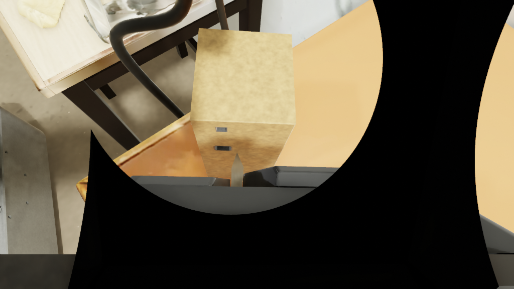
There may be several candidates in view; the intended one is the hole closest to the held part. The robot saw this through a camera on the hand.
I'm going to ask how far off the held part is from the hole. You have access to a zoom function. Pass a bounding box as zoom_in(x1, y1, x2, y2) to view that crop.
zoom_in(190, 120, 290, 220)
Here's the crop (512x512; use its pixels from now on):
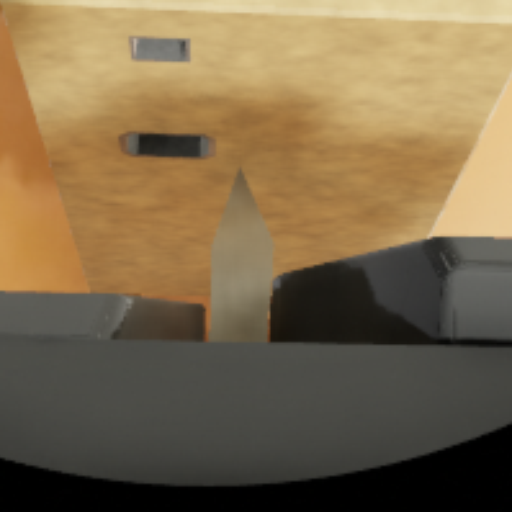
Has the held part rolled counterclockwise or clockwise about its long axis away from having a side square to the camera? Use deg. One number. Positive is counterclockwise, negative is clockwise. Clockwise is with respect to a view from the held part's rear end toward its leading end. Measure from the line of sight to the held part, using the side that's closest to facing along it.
2
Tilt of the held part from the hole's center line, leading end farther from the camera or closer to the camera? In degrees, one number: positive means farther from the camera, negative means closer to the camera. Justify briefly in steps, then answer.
Leading end at (240, 167)
10 mm back along its center line: (238, 264)
If it were straight, that would be at (237, 264)
The difference has a component of 0.1 px farther from the camera
At about 2.76 px/mm, that's 0.1 / 2.76 = 0.0 mm
Its rear end leans asin(0.0 / 10) = 0° that way
Final answer: 0
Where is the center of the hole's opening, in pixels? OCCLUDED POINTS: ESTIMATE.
(167, 145)
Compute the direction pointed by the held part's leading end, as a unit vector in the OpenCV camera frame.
[0.00, -0.94, 0.35]
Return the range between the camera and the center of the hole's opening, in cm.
14.4 cm
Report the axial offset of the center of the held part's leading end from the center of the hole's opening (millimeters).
2.0
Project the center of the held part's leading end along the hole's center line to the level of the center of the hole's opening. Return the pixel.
(241, 148)
